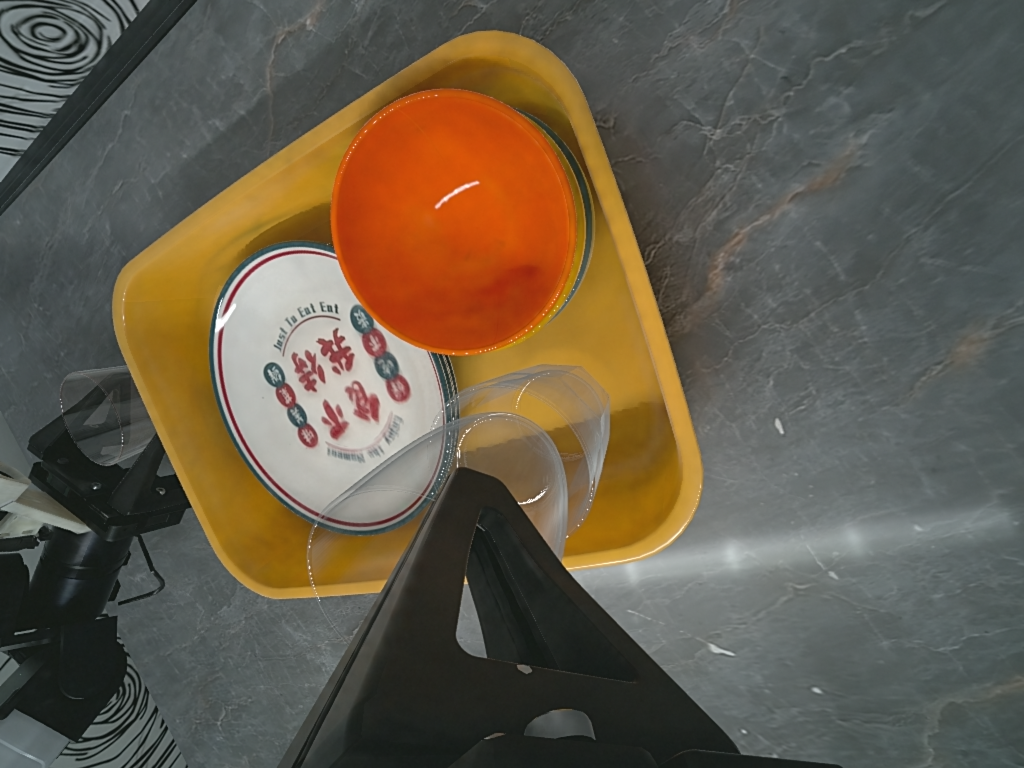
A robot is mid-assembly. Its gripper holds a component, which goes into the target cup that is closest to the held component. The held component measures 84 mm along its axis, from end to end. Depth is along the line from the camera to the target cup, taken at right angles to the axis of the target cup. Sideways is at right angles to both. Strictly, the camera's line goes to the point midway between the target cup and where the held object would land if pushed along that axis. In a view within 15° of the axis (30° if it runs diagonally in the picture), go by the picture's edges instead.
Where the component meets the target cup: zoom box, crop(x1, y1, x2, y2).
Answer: crop(350, 310, 690, 650)
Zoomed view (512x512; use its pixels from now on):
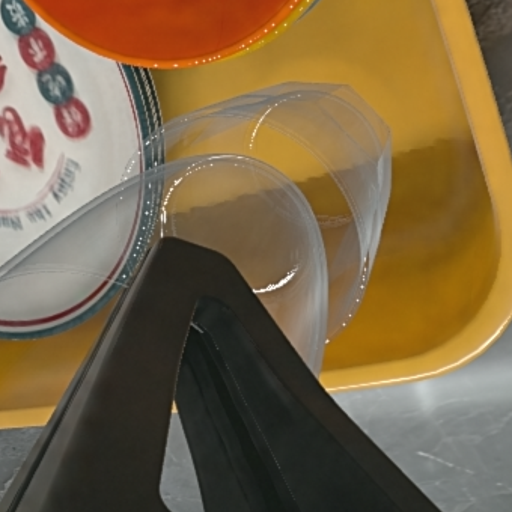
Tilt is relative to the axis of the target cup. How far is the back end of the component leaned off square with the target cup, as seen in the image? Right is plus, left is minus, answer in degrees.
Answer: 6°
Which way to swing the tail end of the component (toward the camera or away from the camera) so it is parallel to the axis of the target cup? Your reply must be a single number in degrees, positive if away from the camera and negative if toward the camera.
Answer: 0
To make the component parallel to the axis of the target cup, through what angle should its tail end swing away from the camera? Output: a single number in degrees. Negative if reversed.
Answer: 0
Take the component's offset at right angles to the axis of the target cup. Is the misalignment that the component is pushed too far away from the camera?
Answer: No
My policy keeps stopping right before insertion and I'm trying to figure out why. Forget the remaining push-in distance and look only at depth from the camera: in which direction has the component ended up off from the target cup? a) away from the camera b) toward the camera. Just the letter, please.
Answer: b
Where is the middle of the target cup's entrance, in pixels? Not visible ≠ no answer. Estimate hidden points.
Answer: (233, 241)
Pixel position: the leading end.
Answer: (238, 228)
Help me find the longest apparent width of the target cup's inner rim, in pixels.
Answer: 261 px
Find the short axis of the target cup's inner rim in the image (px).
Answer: 216 px
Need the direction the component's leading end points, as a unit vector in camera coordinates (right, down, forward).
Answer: [0.31, -0.34, 0.89]
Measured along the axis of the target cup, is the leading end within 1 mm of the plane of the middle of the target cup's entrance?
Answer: No
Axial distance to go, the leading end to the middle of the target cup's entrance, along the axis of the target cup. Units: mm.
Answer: 10.9 mm
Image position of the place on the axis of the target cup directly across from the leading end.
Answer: (218, 257)
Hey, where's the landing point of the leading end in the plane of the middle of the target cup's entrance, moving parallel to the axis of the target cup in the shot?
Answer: (252, 214)
